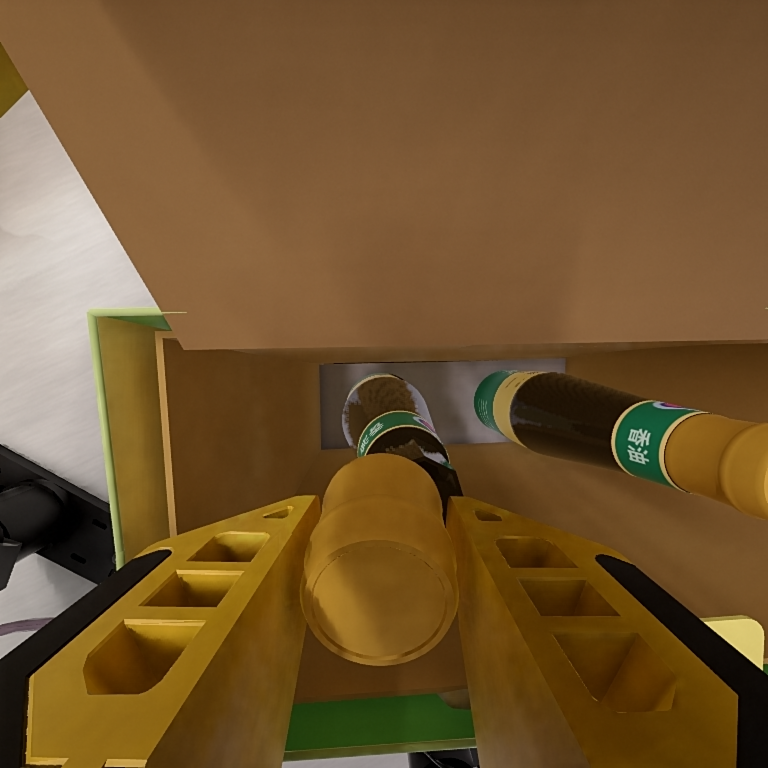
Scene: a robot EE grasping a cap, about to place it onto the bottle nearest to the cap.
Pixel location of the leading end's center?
(382, 506)
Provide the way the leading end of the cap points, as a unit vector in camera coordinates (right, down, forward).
[0.02, -0.23, 0.97]
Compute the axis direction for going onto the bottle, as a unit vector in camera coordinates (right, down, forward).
[-0.07, -0.06, 1.00]
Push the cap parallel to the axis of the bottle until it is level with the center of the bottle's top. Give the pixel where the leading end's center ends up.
(381, 501)
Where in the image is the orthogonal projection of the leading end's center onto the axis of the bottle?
(422, 507)
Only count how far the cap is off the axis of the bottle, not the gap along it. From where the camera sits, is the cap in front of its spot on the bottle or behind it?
in front
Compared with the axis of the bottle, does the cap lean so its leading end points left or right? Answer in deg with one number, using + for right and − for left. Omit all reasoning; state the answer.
7
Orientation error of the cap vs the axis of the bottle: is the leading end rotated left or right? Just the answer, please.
Right
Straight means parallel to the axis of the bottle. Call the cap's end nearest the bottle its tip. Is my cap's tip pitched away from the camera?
No.
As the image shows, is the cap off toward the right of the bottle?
No
